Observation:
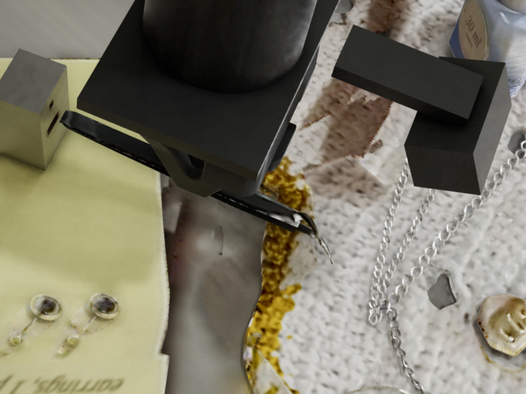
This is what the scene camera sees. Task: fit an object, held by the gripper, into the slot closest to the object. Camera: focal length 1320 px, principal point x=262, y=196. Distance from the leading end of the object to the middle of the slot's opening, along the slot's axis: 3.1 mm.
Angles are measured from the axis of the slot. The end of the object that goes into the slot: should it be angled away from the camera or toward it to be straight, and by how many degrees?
Away from the camera, 7°
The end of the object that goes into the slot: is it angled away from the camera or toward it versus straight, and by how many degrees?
Toward the camera, 7°
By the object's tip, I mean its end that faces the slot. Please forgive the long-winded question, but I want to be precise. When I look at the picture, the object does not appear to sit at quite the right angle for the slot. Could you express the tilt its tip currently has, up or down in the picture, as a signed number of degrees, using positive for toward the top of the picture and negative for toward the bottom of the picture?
+4°
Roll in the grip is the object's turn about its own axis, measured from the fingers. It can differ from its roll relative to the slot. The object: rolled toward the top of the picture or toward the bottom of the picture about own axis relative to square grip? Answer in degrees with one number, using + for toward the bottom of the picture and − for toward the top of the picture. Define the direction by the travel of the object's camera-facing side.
+3
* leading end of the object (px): x=62, y=116
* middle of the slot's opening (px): x=53, y=123
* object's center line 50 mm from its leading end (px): x=172, y=166
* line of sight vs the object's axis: 81°
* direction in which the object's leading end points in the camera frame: [-0.91, -0.42, -0.01]
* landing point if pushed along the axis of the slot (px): x=55, y=113
